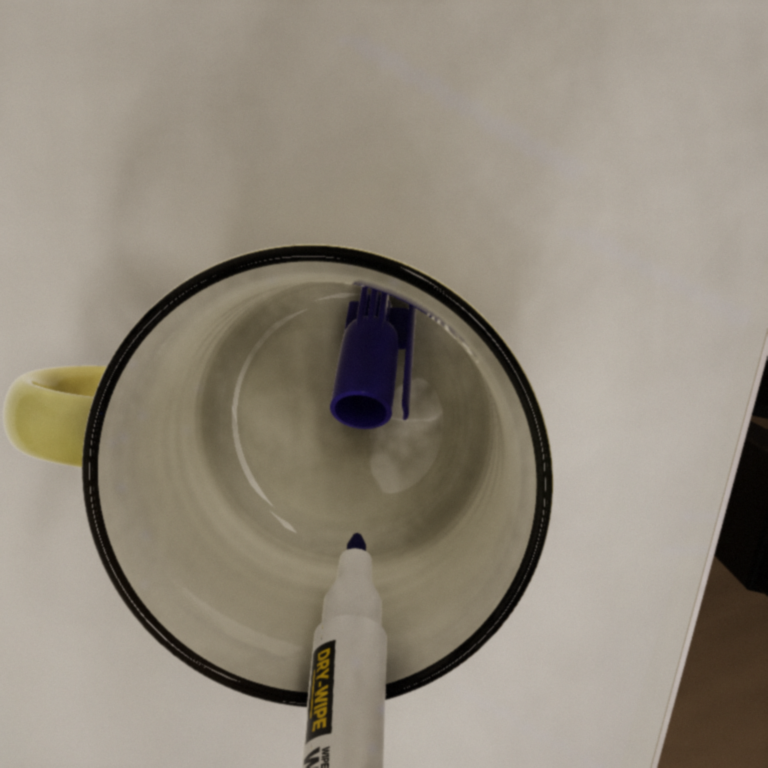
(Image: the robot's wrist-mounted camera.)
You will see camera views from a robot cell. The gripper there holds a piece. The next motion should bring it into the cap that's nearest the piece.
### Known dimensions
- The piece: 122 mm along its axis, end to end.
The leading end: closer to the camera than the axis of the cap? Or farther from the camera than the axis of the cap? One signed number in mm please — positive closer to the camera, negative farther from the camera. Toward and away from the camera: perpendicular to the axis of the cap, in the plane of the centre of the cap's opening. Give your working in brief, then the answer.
Leading end at (357, 534), cap at (360, 411)
Gap along the axis ≈ 32.9 mm
Pushed straight in, it lands at (372, 420)
Its miss has a component of 7.3 px farther from the camera
Scale that way ≈ 2.34 px/mm
Offset = 7.3 / 2.34 = 3.1 mm
So: -3.1
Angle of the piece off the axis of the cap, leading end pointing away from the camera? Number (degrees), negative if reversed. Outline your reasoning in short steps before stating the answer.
If it were straight, the piece would be seen about 61° from end-on
It's seen about 48° from end-on
Its tail end leans 61 - 48 = 13° closer to the camera, so its leading end points farther from the camera
So: +13
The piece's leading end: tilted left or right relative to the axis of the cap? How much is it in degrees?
3 degrees left
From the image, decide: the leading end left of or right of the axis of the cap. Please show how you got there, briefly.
Leading end at (357, 534), cap at (360, 411)
Gap along the axis ≈ 32.9 mm
Pushed straight in, it lands at (372, 420)
Its miss has a component of 12.7 px right
Scale that way ≈ 3.95 px/mm
Offset = 12.7 / 3.95 = 3.2 mm
So: right
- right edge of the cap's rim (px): (386, 414)
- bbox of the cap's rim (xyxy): [334, 395, 386, 426]
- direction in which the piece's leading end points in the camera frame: [0.02, -0.61, 0.79]
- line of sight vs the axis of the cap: 53 degrees
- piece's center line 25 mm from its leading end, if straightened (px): (343, 637)
